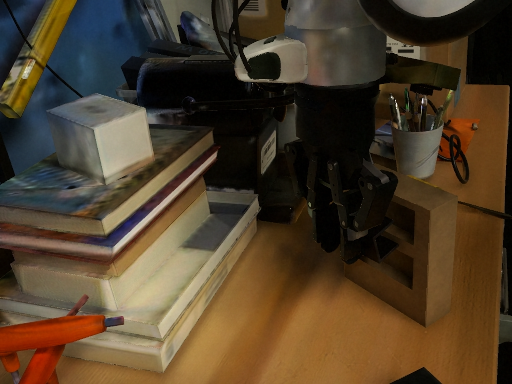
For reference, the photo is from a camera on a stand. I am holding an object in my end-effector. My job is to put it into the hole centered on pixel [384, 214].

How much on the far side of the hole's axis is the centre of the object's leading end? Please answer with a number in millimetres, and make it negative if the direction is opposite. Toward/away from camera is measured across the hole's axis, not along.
20.0
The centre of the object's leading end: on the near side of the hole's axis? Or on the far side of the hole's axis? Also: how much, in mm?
20.0 mm to the far side
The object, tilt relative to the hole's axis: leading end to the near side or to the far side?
Near side
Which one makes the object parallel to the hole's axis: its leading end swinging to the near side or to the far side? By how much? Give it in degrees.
9 degrees to the far side
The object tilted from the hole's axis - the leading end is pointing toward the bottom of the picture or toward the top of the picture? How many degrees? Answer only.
12 degrees up
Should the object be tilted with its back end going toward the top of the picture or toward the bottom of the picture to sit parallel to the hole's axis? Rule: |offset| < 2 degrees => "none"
Up
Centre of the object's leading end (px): (368, 219)
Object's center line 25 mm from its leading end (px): (352, 233)
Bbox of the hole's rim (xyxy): [356, 184, 414, 245]
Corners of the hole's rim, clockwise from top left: (356, 184), (414, 211), (413, 245), (357, 217)
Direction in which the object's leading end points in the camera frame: [0.75, -0.56, 0.36]
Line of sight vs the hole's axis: 51 degrees
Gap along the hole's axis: 5.6 mm
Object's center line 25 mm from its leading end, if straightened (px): (351, 228)
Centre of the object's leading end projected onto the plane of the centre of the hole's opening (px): (372, 218)
